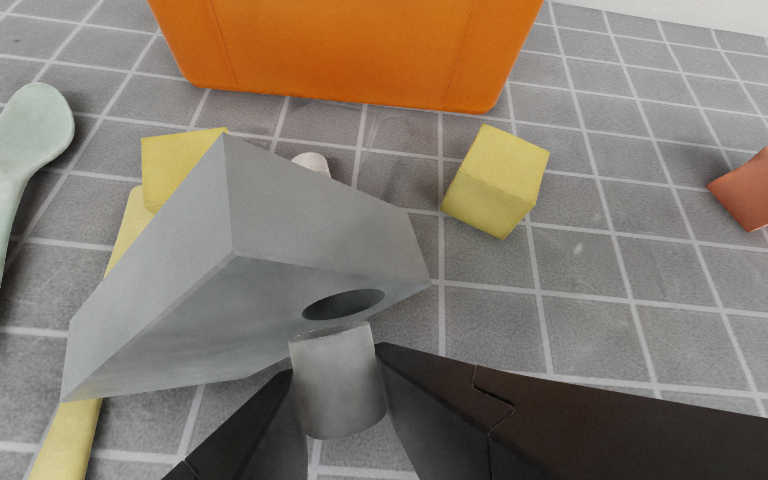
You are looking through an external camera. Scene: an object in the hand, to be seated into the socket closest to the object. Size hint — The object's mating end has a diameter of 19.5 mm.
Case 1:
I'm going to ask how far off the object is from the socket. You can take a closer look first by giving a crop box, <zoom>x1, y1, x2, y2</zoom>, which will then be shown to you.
<zoom>190, 250, 420, 480</zoom>
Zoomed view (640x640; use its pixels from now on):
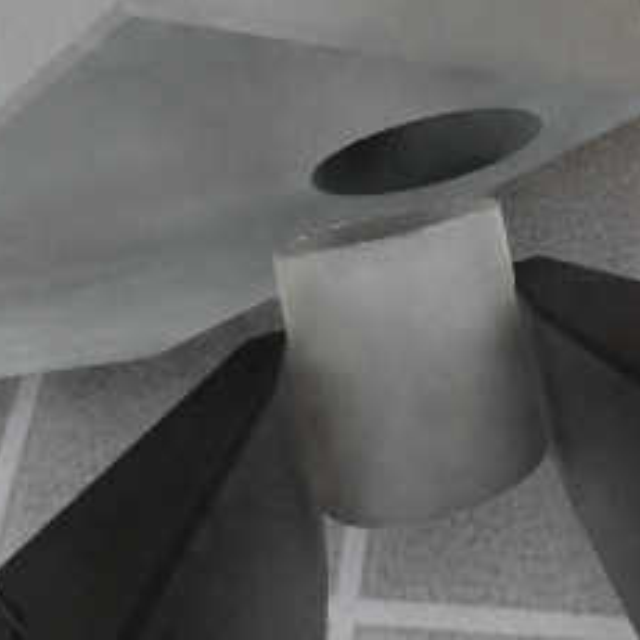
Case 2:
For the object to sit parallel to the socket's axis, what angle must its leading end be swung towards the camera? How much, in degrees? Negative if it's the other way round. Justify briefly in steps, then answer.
If it were straight, the object would be seen about 77° from end-on
It's seen about 96° from end-on
Its tail end leans 96 - 77 = 19° further from the camera, so its leading end points nearer to the camera
Answer: -19
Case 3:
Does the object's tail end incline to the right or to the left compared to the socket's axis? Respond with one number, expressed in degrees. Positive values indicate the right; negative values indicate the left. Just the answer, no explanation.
-1
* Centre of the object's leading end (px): (387, 224)
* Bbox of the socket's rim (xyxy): [310, 107, 542, 195]
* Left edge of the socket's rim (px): (311, 183)
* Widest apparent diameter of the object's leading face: 232 px
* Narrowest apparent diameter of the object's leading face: 26 px
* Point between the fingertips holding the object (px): (420, 325)
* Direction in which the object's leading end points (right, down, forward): [-0.20, -0.97, 0.11]
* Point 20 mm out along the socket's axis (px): (482, 389)
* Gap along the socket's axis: 5.1 mm
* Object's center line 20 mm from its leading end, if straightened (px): (438, 477)
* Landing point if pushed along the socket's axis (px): (376, 167)
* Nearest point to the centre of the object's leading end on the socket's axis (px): (442, 210)
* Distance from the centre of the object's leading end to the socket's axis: 4.8 mm
